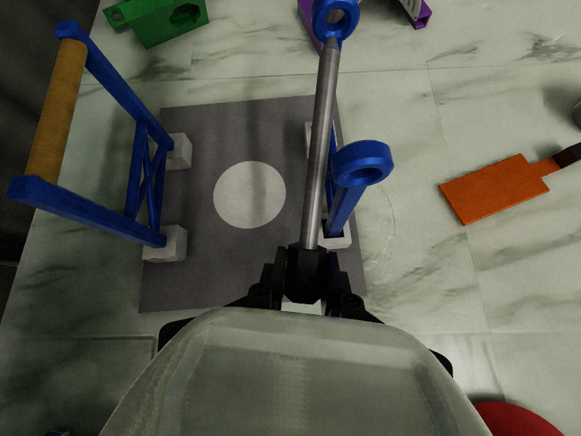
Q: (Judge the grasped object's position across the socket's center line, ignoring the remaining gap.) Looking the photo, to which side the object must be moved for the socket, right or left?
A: Right
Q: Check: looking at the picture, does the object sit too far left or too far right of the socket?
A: Too far left
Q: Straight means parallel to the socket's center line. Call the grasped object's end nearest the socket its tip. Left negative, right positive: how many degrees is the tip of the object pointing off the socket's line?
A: 17.2°
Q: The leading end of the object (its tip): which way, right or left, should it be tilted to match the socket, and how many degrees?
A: Left, 17.2°
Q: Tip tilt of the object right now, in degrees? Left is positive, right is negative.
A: -17.2°
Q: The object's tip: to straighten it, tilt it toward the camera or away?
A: Away, by 21.9°.
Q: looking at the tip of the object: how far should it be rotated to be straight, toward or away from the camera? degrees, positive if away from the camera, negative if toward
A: +21.9°
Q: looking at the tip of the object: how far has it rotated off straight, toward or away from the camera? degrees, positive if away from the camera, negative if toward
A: -21.9°
